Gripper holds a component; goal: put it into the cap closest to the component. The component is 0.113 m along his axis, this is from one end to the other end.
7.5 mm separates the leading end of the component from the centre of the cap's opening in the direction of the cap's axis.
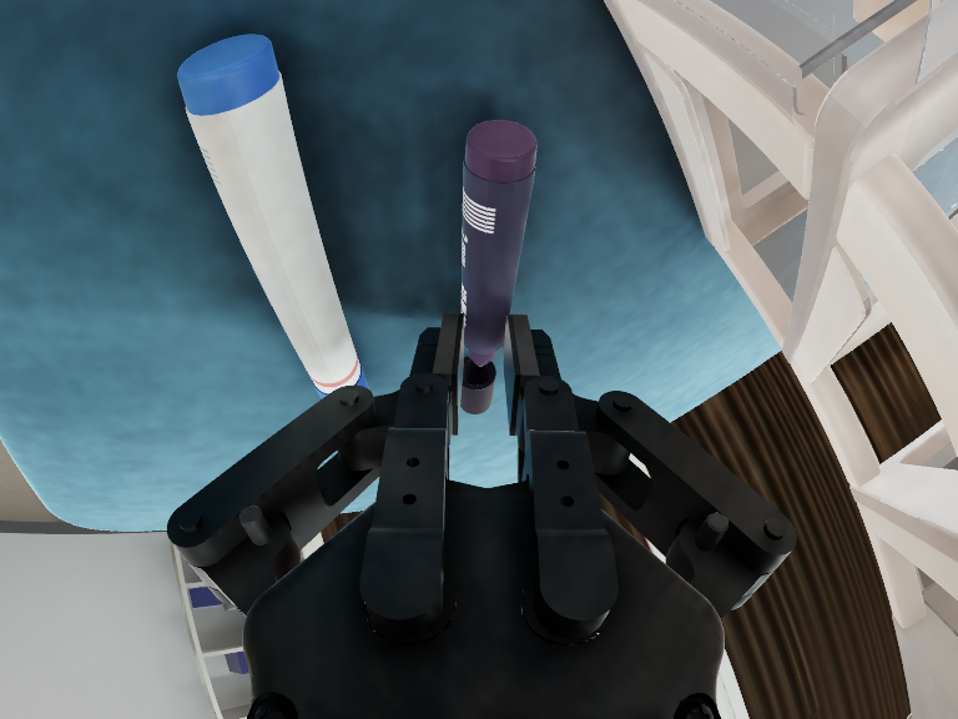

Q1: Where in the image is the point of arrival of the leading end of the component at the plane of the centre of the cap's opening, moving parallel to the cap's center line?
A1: (479, 372)
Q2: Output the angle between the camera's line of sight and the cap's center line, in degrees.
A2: 25.6°
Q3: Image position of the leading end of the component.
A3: (480, 365)
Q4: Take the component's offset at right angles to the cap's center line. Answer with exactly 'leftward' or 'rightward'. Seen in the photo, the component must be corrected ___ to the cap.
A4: leftward
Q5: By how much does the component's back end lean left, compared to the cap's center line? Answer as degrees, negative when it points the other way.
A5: -0.9
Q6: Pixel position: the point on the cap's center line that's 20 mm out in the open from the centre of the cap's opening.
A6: (477, 350)
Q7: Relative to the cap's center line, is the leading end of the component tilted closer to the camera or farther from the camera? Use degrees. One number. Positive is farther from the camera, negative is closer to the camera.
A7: 0.5
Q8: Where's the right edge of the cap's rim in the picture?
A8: (490, 372)
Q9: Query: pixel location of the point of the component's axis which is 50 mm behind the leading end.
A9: (486, 298)
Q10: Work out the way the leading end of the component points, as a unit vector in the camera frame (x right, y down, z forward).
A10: [-0.04, 0.45, 0.89]
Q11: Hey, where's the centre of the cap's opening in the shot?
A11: (476, 371)
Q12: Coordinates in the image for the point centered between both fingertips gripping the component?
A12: (484, 348)
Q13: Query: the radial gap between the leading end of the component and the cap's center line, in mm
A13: 1.6 mm
